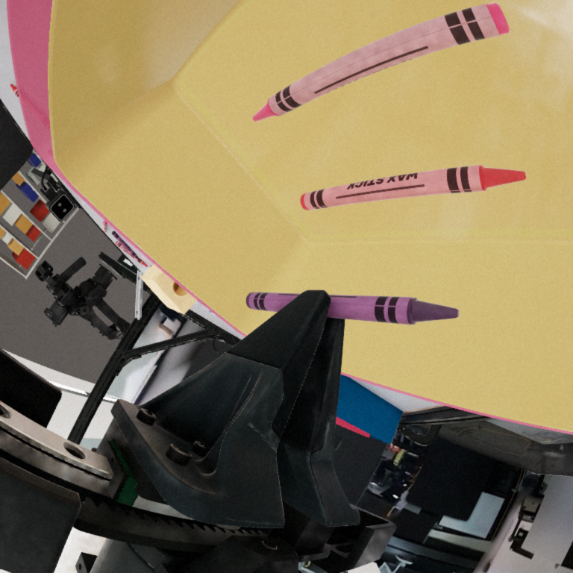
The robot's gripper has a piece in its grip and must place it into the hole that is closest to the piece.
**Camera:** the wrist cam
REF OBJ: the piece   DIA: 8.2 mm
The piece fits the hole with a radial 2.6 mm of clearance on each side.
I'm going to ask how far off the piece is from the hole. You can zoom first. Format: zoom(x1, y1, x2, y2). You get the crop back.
zoom(150, 230, 330, 410)
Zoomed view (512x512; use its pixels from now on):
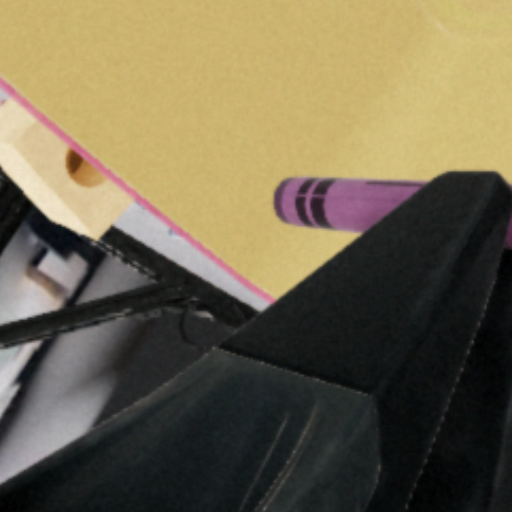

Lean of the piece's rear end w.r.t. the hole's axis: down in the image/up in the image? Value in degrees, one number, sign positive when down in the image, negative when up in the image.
-4.6

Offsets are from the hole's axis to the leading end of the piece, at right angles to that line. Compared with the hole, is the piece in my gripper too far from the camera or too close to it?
It's too far from the camera.

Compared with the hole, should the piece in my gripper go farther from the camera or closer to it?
It should go closer to the camera.
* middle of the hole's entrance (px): [90, 160]
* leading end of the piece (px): [291, 200]
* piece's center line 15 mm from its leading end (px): [349, 205]
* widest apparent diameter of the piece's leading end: 48 px
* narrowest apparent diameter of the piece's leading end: 38 px
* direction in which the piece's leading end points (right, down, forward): [-0.68, -0.01, 0.73]
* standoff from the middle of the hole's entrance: 84 mm
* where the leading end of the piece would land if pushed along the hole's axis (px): [98, 159]
